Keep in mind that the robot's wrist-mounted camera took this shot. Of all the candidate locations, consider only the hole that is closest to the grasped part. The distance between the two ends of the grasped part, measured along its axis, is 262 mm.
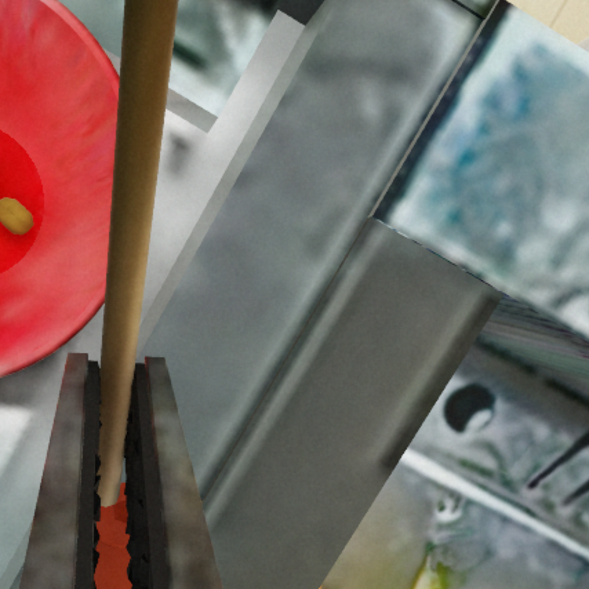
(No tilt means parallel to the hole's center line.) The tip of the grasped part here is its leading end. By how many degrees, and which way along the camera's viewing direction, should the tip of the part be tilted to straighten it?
11° toward the camera
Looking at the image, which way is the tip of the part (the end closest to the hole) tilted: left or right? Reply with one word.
left
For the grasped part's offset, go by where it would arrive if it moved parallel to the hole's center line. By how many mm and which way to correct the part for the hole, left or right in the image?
5.2 mm right
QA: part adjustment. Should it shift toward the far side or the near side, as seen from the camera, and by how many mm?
Far side, 6.7 mm
